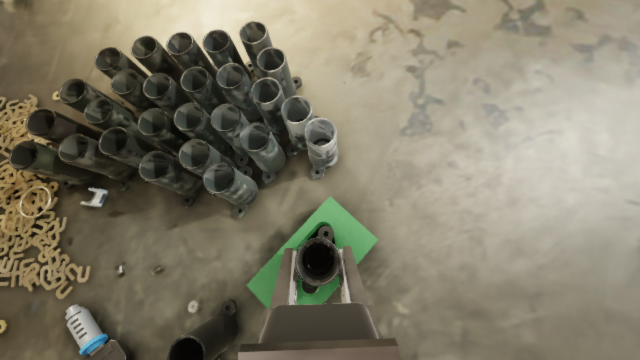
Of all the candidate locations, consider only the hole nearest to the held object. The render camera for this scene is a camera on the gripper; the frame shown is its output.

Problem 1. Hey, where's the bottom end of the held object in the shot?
x=318, y=258
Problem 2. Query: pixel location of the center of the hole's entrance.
x=316, y=258
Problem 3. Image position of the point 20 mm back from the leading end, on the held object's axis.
x=318, y=259
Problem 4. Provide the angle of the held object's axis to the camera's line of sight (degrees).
2
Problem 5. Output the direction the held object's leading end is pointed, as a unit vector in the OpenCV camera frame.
[0.00, 0.27, 0.96]
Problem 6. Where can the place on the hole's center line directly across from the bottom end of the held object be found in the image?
x=315, y=258
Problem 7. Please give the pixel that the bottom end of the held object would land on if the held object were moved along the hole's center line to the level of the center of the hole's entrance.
x=318, y=258
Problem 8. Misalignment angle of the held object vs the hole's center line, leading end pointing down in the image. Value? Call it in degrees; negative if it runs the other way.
+1
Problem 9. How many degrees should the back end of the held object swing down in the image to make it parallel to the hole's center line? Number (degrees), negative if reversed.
+1
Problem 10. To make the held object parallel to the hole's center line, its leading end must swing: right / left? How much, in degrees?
4° right
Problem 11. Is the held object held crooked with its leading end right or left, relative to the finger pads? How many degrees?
0°
